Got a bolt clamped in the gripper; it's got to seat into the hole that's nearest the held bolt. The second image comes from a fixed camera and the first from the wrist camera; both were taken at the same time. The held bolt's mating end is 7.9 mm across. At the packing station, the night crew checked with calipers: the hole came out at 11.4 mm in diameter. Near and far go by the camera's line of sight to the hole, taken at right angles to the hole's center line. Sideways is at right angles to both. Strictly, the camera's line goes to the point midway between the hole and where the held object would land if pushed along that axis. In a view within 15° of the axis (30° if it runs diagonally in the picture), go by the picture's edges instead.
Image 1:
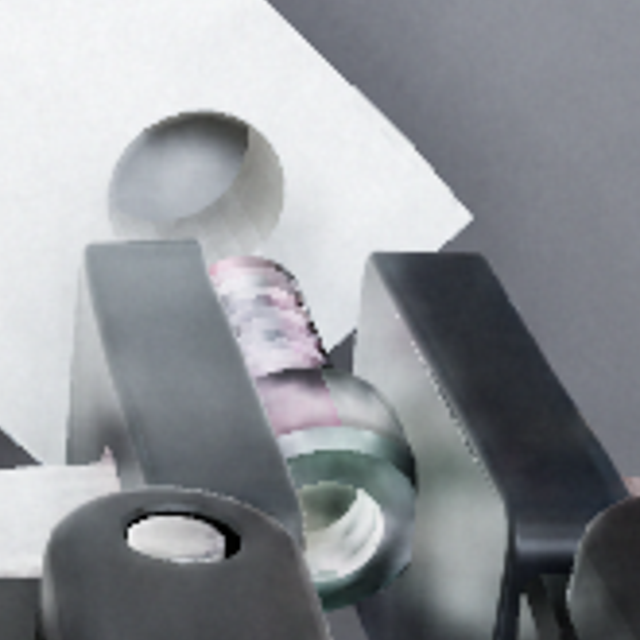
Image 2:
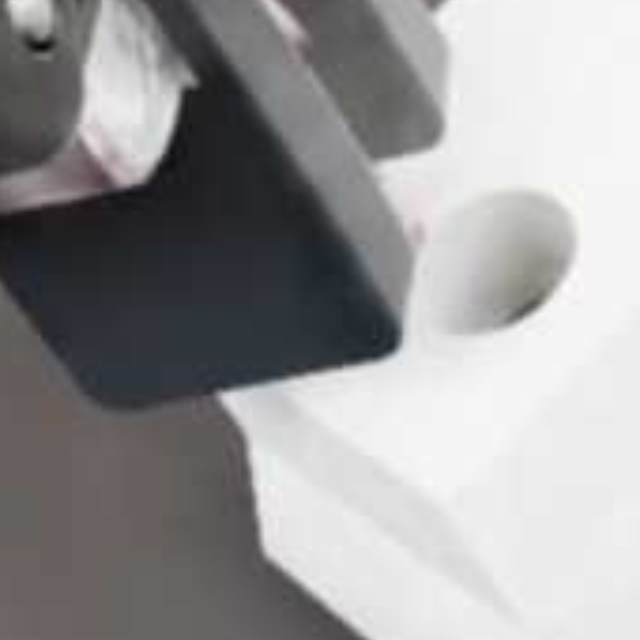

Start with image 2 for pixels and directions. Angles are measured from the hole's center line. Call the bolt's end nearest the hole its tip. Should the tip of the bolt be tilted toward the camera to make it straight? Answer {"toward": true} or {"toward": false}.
{"toward": false}

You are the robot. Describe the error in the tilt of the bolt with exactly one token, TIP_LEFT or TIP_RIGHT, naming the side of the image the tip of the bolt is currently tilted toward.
TIP_RIGHT

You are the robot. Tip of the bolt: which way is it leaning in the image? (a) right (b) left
a

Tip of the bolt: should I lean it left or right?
Left.

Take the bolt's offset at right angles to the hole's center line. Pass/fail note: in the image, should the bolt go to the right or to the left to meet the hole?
To the right

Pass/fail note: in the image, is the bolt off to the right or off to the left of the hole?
Off to the left
